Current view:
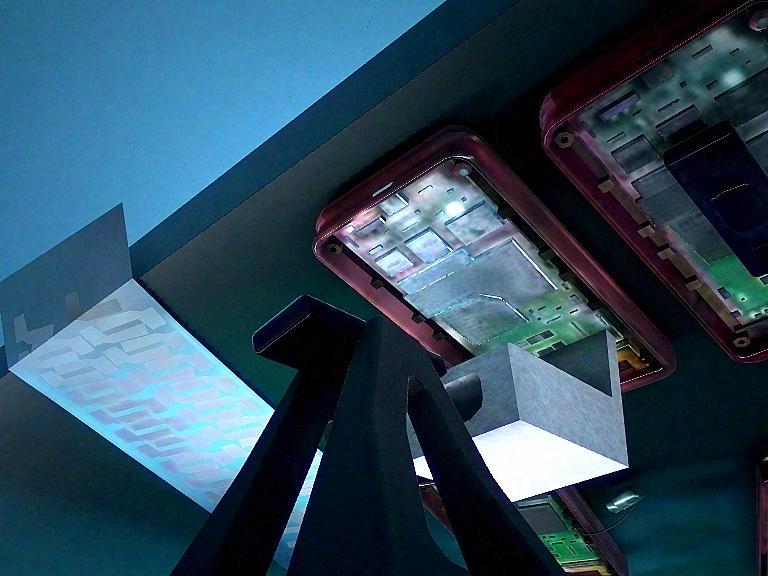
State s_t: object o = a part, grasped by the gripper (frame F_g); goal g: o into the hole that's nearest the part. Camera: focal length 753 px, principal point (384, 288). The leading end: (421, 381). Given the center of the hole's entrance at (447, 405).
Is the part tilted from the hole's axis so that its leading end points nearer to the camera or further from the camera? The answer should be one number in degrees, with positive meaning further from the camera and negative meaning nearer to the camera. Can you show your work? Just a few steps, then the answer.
If it were straight, the part would be seen about 45° from end-on
It's seen about 40° from end-on
Its rear end leans 45 - 40 = 5° nearer to the camera, so its leading end points further from the camera
Answer: 5
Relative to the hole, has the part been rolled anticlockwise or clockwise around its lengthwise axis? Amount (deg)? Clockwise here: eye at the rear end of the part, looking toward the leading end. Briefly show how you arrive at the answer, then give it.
Across its leading end, its midline runs from (396, 398) to (448, 364)
Matched to the hole, that would run from (395, 392) to (449, 370)
So it's rolled about 12° anticlockwise
Answer: Anticlockwise, 12 degrees
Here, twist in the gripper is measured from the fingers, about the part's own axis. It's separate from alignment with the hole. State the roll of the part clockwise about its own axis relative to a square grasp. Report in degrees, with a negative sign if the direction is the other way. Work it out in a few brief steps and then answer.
Across its leading end, its midline runs from (396, 398) to (448, 364)
Square in the fingers, that would run from (395, 395) to (449, 367)
So it's rolled about 6° anticlockwise
Answer: -6
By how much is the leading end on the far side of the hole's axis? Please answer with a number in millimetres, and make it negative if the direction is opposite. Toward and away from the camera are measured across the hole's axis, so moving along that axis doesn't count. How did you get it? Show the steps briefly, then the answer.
Leading end at (421, 381), hole at (447, 405)
Gap along the axis ≈ 11.9 mm
Pushed straight in, it lands at (454, 395)
Its miss has a component of 2.6 px nearer to the camera
Scale that way ≈ 3.07 px/mm
Offset = 2.6 / 3.07 = 0.8 mm
Answer: -0.8
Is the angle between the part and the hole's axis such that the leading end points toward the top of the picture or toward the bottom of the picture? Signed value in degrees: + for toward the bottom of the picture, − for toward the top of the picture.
-1
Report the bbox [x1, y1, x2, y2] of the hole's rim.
[414, 373, 482, 434]
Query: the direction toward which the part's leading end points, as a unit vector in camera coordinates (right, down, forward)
[0.63, 0.33, 0.70]
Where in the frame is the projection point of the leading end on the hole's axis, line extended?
(414, 392)
